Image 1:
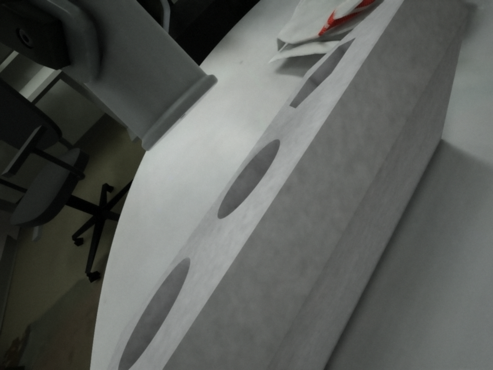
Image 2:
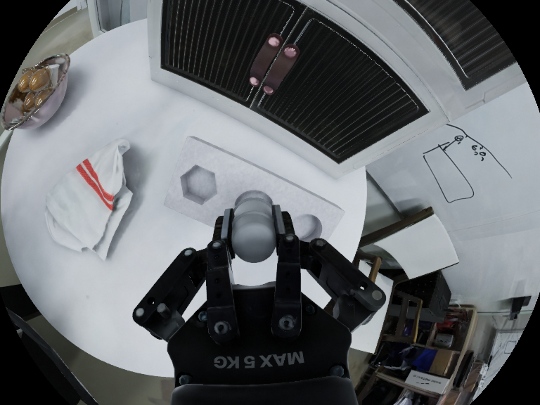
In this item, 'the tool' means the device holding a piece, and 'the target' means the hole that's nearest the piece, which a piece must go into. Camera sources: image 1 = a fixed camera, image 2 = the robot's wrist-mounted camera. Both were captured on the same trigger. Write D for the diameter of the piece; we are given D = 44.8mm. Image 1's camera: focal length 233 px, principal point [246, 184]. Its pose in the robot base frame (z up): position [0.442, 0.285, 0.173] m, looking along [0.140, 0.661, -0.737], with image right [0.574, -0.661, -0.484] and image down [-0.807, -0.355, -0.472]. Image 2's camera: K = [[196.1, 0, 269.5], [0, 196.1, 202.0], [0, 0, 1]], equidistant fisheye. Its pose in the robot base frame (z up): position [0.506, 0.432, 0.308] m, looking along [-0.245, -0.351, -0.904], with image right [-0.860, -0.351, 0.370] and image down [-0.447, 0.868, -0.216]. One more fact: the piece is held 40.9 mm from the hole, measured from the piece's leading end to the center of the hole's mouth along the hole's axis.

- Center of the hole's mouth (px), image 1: [246, 178]
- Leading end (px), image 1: [184, 117]
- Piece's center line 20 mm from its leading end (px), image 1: [148, 81]
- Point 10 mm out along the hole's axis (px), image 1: [231, 166]
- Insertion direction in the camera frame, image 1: [0.78, 0.59, 0.22]
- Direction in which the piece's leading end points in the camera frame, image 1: [0.66, 0.66, 0.36]
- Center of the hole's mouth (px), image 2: [253, 209]
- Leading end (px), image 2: [253, 219]
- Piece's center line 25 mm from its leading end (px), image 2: [254, 225]
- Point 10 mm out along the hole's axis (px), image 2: [254, 213]
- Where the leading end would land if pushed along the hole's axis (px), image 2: [253, 205]
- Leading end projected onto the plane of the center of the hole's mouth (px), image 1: [253, 171]

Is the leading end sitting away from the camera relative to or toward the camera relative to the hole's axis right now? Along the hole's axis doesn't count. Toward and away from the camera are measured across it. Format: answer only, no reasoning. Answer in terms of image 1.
Toward

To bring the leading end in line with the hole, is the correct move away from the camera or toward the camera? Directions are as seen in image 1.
Away

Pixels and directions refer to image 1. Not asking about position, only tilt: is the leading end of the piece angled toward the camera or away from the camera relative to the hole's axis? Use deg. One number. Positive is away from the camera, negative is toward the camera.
8

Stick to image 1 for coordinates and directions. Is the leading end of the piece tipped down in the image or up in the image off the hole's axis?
Down

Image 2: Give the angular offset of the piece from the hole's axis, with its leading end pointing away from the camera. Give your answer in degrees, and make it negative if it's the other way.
11
